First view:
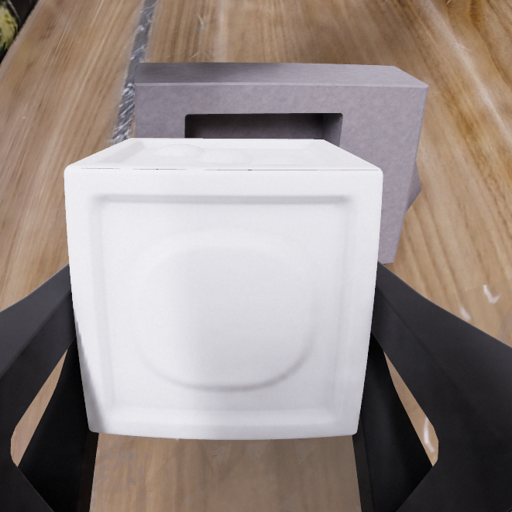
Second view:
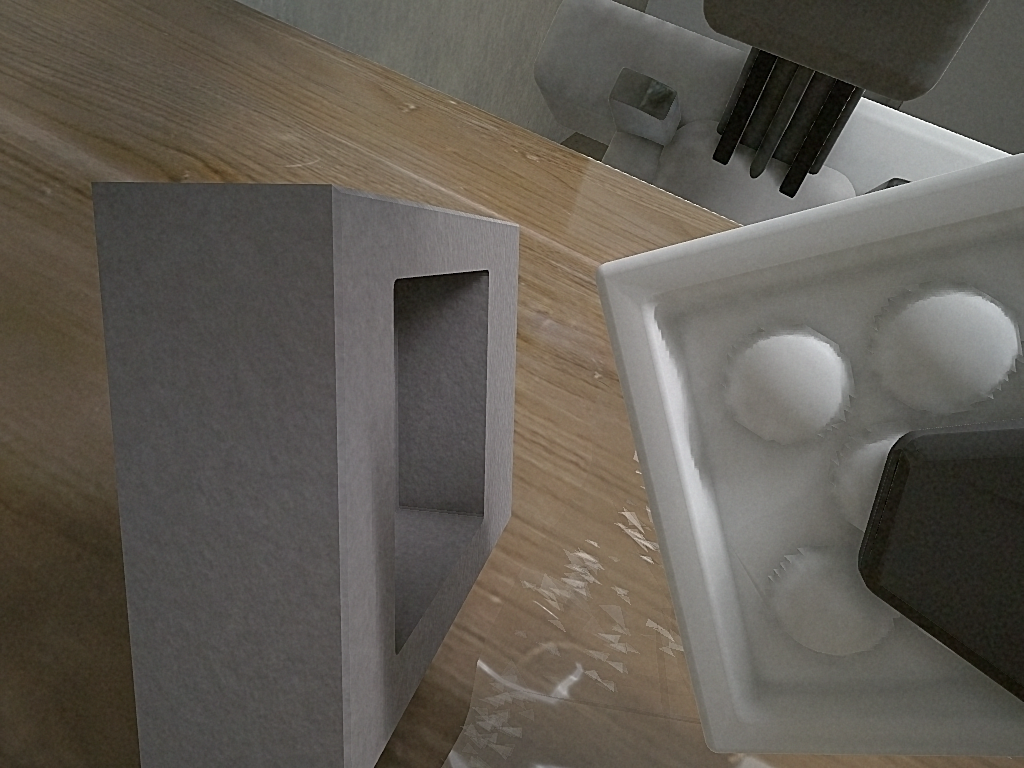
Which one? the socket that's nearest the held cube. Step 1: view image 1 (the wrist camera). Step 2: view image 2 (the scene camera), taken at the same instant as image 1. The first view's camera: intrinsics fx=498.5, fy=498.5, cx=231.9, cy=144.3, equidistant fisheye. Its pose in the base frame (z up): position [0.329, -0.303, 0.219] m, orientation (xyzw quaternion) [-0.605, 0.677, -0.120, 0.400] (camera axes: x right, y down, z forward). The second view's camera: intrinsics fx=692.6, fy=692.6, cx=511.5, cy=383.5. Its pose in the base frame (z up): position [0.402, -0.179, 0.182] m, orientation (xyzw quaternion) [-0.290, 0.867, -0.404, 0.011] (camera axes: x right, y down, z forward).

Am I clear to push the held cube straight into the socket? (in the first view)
Not yet. Swing the held cube's rear end 3° right and 18° away from the camera, pivoting on its leading end. Shift the held cube 15 mm right and 11 mm away from the camera. Then slide it straight in.
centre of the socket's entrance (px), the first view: (261, 187)
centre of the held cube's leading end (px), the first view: (225, 236)
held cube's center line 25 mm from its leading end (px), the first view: (224, 267)
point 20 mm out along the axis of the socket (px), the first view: (274, 215)
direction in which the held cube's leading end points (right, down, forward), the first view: [0.00, -0.10, 0.99]
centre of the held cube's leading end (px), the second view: (680, 449)
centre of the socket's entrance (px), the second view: (450, 430)
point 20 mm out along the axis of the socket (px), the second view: (564, 439)
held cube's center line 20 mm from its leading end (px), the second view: (838, 425)
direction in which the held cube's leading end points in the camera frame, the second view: [-0.91, 0.19, 0.38]
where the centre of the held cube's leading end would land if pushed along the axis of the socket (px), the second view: (416, 428)
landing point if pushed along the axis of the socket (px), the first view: (210, 175)

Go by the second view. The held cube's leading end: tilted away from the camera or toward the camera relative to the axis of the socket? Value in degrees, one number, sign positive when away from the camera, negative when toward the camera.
13

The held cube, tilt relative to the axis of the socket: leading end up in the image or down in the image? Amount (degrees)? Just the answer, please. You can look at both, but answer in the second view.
13° down

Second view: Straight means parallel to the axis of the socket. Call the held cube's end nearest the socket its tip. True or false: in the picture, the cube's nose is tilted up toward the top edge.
False
